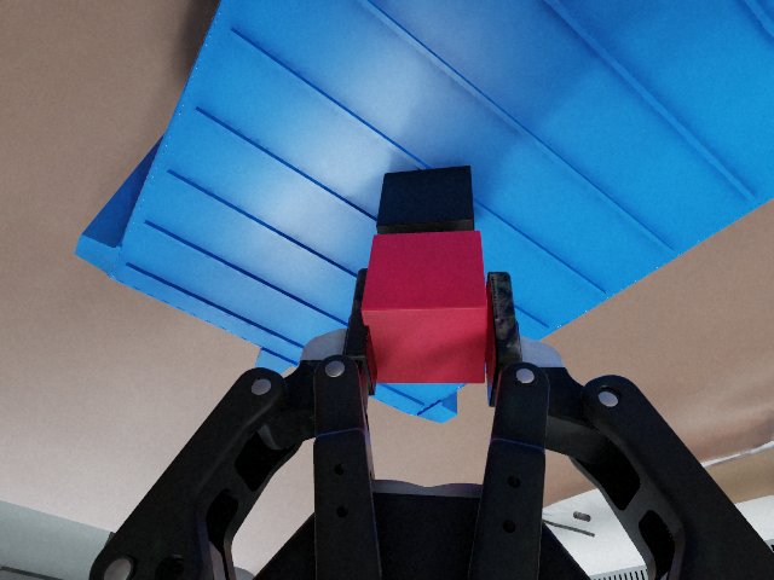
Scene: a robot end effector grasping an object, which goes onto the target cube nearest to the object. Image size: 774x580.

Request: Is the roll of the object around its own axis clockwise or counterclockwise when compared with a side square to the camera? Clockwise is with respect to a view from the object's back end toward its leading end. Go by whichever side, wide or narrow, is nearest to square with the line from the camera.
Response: Counterclockwise

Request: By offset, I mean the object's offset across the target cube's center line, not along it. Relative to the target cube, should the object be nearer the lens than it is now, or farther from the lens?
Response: Farther

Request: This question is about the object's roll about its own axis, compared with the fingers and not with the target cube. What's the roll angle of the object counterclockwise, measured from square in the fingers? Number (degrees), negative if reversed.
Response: 1

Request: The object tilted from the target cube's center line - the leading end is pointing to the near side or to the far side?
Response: Far side

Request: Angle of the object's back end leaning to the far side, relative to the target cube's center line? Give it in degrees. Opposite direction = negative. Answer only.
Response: -2

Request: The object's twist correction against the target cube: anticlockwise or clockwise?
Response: The twist correction is anticlockwise.

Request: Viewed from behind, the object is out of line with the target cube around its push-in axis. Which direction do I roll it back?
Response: Counterclockwise

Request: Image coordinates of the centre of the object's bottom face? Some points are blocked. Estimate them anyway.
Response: [429, 272]

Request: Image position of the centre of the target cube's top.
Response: [428, 259]

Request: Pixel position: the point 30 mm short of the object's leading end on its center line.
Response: [427, 336]

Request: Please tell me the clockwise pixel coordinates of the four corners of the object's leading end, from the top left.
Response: [373, 234], [480, 229], [479, 306], [385, 308]

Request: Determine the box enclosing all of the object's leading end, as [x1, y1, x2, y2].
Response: [373, 229, 480, 308]

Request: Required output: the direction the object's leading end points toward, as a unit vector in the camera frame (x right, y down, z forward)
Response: [0.08, -0.69, 0.72]

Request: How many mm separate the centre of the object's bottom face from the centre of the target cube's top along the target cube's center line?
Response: 13.5 mm

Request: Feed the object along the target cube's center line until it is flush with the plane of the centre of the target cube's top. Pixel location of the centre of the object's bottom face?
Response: [429, 247]

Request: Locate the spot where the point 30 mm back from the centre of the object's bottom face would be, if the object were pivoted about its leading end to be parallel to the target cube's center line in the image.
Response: [427, 338]

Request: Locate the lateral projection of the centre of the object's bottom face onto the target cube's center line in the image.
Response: [428, 284]
